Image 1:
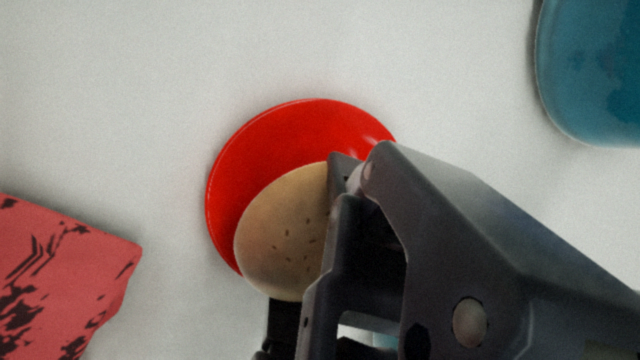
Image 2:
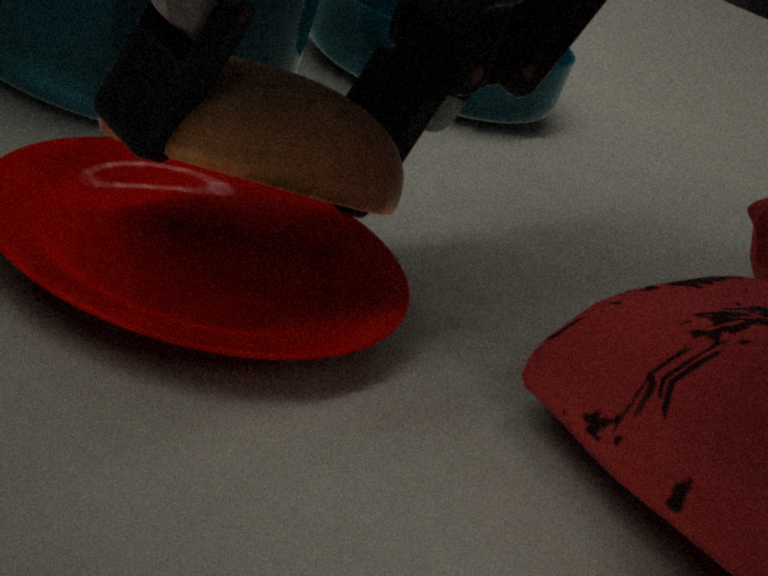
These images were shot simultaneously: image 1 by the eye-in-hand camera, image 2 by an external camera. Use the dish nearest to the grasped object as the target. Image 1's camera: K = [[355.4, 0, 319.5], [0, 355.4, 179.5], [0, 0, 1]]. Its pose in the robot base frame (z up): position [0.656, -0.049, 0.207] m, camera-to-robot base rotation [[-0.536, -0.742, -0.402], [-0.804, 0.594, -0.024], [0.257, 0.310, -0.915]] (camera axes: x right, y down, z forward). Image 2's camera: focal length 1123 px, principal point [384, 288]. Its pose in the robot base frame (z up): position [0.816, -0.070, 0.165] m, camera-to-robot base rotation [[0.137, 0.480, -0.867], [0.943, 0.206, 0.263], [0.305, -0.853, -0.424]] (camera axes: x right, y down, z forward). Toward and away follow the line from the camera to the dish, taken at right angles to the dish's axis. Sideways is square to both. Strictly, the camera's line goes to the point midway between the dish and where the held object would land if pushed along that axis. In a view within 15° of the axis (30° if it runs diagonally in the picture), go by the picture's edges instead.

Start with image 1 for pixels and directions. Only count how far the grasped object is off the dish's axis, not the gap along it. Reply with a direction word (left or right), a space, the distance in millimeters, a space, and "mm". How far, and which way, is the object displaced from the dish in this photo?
left 4.0 mm
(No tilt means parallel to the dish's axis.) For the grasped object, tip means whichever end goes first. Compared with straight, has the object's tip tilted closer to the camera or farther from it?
Closer to the camera.
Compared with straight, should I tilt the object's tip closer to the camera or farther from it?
Farther from the camera.
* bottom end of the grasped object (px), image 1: [311, 224]
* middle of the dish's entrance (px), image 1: [311, 206]
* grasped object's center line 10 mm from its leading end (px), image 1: [320, 240]
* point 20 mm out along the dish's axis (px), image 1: [322, 223]
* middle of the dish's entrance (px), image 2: [211, 235]
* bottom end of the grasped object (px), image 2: [245, 176]
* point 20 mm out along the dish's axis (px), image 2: [232, 156]
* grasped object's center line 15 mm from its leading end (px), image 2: [264, 112]
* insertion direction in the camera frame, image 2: [-0.30, 0.85, 0.42]
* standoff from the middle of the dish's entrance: 16.4 mm
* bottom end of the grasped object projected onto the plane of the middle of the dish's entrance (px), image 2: [227, 240]
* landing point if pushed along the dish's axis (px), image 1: [303, 209]
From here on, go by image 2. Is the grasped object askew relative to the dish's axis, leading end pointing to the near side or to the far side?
near side
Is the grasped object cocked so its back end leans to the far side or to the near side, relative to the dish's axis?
far side
